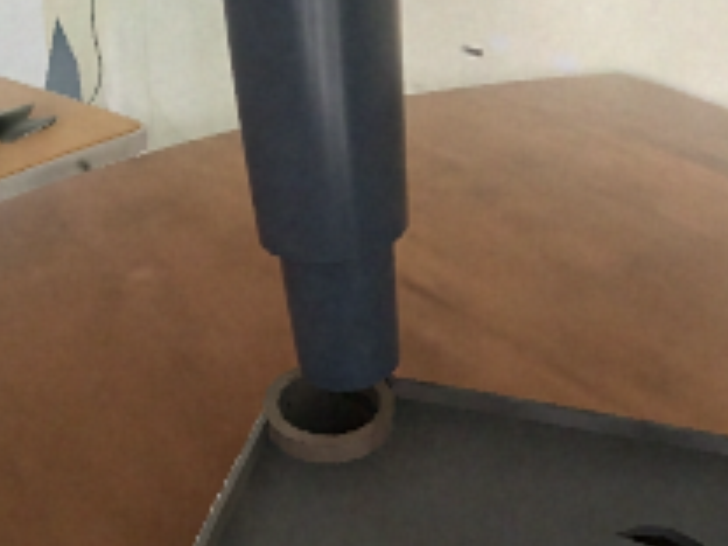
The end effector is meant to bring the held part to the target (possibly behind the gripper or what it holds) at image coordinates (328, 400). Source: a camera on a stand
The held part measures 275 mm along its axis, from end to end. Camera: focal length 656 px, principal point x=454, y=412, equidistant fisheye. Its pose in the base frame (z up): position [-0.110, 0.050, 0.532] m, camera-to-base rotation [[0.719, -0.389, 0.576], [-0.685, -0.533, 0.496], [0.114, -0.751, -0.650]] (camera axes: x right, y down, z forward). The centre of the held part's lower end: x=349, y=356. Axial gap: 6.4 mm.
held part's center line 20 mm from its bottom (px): x=331, y=207
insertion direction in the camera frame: [-0.11, 0.75, 0.65]
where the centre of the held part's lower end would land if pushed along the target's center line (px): x=348, y=397
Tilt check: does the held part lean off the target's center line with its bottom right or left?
right
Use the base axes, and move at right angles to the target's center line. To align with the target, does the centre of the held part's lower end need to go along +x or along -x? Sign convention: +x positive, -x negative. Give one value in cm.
-0.24
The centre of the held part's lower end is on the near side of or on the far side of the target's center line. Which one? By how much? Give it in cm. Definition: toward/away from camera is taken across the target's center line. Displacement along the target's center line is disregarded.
far side, 0.06 cm
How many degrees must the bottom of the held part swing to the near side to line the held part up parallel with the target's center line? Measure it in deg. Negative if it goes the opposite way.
2
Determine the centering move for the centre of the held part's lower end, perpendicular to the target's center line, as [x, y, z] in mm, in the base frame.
[-2.4, 1.0, 0.0]
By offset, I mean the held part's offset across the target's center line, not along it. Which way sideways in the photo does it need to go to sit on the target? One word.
left
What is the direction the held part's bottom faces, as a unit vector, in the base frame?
[0.12, -0.04, -0.99]
